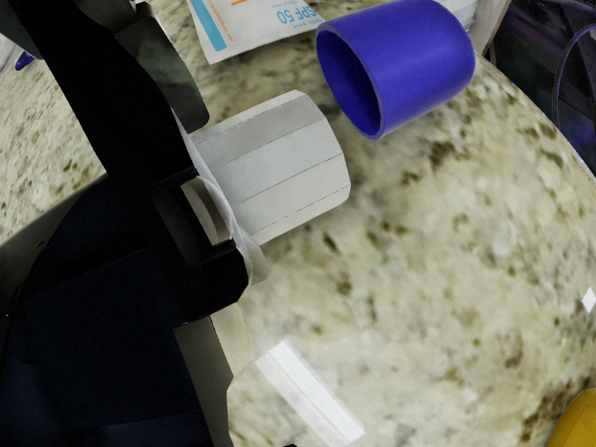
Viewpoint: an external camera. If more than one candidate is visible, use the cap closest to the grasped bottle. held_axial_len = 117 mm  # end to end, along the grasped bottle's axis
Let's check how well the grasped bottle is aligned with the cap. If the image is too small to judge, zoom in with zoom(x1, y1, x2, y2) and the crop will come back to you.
zoom(160, 0, 500, 340)
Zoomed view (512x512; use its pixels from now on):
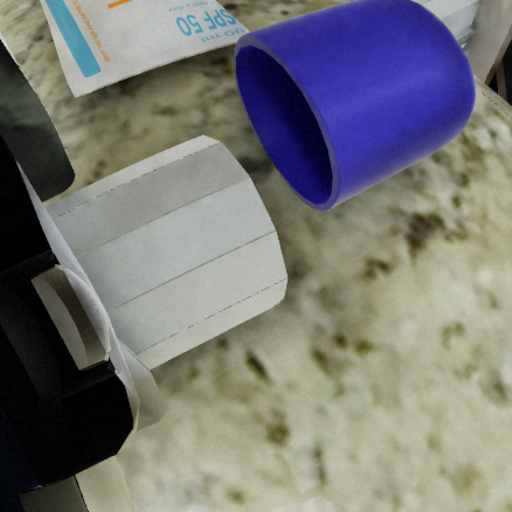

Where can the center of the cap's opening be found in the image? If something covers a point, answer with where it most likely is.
(281, 126)

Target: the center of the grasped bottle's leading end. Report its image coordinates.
(238, 220)

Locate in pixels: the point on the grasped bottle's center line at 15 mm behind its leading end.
(161, 257)

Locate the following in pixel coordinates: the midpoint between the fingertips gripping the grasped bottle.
(55, 298)

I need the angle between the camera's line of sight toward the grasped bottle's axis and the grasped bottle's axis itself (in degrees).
74.4

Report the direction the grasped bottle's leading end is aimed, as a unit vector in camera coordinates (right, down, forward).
[0.89, -0.46, 0.09]

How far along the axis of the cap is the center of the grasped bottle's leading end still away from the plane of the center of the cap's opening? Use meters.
0.0167 m

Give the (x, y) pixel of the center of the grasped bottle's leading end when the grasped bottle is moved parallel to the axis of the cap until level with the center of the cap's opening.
(318, 180)

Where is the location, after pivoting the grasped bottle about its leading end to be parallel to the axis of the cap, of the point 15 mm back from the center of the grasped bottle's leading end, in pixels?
(163, 261)

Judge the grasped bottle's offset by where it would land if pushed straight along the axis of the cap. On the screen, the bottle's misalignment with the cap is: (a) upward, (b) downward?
(b) downward

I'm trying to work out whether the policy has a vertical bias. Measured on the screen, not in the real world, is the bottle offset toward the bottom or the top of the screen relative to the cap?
Bottom

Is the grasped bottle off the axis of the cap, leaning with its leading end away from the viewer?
yes

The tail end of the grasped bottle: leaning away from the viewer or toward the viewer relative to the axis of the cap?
toward

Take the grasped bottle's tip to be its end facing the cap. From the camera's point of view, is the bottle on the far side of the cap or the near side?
The near side

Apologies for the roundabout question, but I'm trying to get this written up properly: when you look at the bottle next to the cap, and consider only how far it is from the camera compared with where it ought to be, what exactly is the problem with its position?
It's too close to the camera

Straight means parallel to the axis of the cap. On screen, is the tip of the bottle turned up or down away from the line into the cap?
down

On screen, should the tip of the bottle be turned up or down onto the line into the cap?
up
